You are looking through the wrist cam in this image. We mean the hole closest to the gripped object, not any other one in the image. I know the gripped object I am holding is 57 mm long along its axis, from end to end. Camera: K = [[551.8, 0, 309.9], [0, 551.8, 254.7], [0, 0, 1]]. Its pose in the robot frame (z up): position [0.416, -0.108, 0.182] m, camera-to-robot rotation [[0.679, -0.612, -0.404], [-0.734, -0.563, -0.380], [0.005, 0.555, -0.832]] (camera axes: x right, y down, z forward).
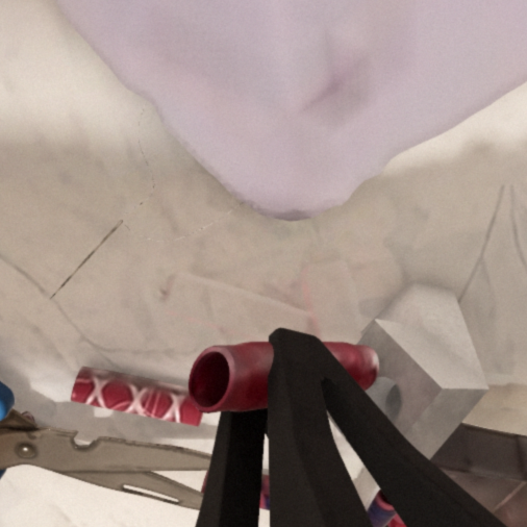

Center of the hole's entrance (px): [378, 403]
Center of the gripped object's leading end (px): [359, 368]
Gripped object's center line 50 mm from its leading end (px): [234, 377]
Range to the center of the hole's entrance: 17.4 cm
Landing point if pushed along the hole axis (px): [381, 370]
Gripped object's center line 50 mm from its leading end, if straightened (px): [232, 361]
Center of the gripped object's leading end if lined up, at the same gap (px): [355, 404]
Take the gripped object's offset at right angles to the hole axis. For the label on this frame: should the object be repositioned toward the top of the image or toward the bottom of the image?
Bottom
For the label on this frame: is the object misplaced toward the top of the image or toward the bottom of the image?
Top
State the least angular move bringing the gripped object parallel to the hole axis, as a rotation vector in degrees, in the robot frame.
[-4, 1, -1]
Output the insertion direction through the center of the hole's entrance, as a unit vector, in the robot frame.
[0.00, -0.85, -0.52]
